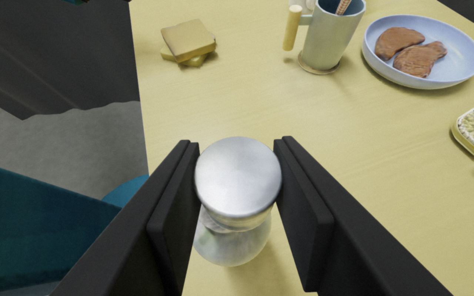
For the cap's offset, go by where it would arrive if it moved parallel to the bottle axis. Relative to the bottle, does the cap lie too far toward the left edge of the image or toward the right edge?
It lies too far toward the right edge.

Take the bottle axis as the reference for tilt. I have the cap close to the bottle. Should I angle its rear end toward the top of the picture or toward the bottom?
Bottom

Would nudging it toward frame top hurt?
No

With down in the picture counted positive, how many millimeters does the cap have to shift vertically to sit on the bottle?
-1 mm
